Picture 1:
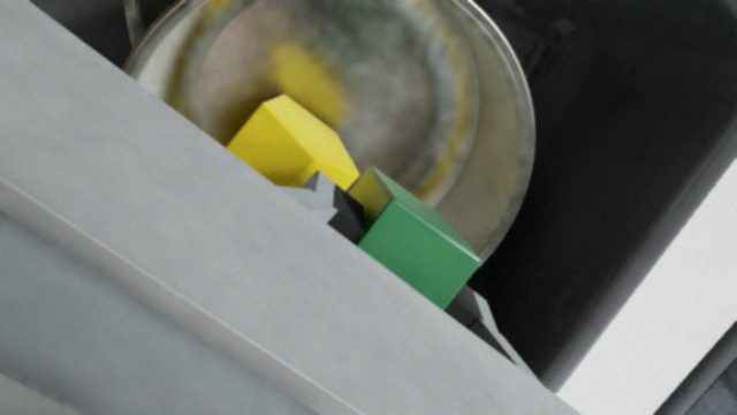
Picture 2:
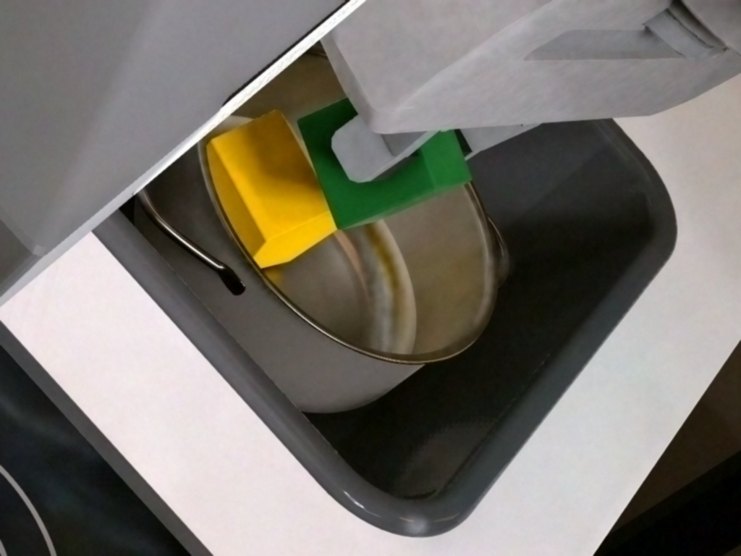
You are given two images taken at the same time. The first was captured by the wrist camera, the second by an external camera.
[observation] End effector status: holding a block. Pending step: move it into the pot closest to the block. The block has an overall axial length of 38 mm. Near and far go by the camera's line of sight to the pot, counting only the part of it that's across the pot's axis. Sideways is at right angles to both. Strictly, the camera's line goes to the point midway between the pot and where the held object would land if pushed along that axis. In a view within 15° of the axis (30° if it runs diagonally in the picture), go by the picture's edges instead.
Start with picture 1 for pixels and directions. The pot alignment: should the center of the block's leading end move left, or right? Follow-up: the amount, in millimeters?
6.2 mm left
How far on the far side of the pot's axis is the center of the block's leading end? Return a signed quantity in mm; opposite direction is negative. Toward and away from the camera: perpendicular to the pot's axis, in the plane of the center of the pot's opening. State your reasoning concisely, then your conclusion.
Picture 1: leading end at [367, 242], pot at [331, 179]
Picture 2: leading end at [335, 171], pot at [353, 197]
Let g be the gap along the axis, d the offset away from picture 1's camera, and s the offset to the right in picture 1
s ≈ 6.2 mm
In picture 1 it looks 19.4 mm out along the axis: 0.48 g + 0.87 d - 0.03 s = 19.4
In picture 2 it looks 1.0 mm out along the axis: 0.79 g - 0.34 d - 0.51 s = 1.0
Solving: g = 12.1 mm, d = 15.8 mm
=> 15.8
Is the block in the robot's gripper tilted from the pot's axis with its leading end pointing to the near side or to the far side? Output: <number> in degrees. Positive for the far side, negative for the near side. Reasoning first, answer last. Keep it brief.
Leading end at [367, 242]
10 mm back along its center line: [372, 254]
If it were straight, that would be at [373, 263]
The difference has a component of 8.5 px to the near side
At about 2.98 px/mm, that's 8.5 / 2.98 = 2.9 mm
Its rear end leans asin(2.9 / 10) = 17° that way, so its leading end points to the far side
=> 17
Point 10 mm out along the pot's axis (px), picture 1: [334, 196]
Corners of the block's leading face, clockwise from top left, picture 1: [369, 163], [442, 215], [365, 315], [292, 269]
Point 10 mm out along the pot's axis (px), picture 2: [372, 181]
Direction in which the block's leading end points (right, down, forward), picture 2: [-0.81, 0.33, 0.49]
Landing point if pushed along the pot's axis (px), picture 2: [313, 191]
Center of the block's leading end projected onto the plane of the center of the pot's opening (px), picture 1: [361, 219]
